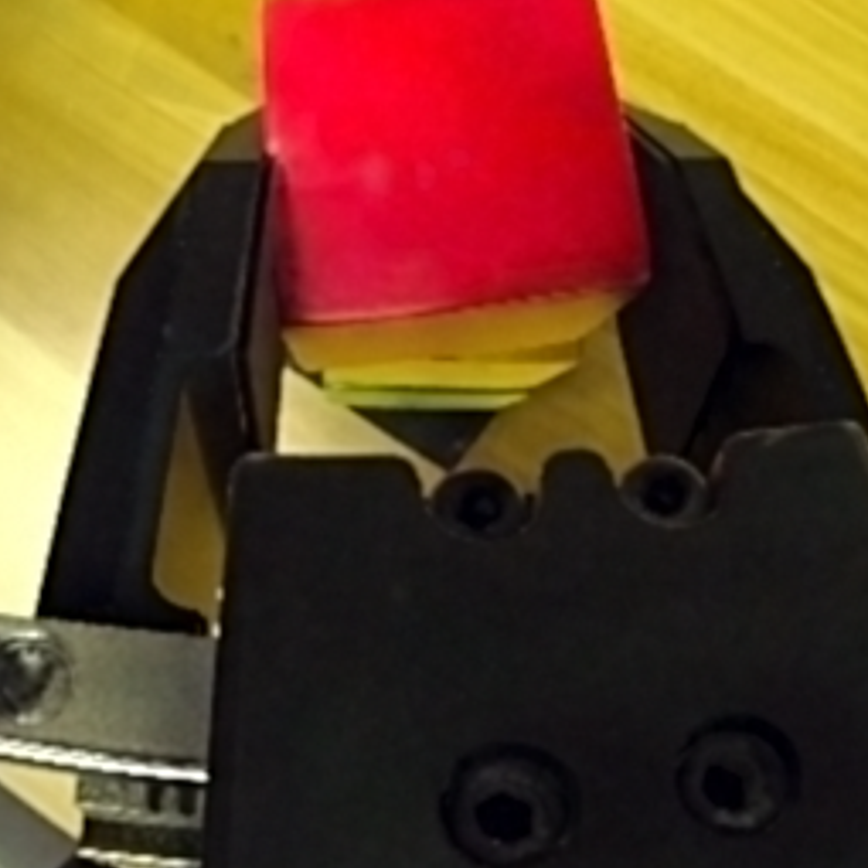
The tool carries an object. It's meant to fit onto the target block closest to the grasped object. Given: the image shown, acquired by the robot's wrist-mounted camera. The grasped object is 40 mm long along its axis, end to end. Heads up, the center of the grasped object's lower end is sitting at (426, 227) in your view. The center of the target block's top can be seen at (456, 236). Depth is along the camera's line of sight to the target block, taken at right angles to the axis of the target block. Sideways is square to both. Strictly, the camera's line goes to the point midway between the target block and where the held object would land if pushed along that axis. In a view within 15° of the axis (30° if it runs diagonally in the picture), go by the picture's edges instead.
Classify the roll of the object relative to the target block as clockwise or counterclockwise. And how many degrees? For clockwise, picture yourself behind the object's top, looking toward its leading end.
counterclockwise, 7 degrees
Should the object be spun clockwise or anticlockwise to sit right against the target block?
clockwise
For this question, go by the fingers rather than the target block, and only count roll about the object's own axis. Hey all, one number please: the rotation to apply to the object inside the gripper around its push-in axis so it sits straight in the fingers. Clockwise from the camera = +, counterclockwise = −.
5°
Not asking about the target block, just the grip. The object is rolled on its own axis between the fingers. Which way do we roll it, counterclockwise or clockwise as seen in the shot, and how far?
Clockwise, 5°
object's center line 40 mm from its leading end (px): (455, 131)
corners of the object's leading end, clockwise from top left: (283, 114), (536, 93), (576, 343), (302, 372)
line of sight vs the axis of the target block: 16 degrees
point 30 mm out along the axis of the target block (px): (487, 172)
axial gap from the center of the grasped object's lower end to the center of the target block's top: 2 mm
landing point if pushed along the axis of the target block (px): (425, 230)
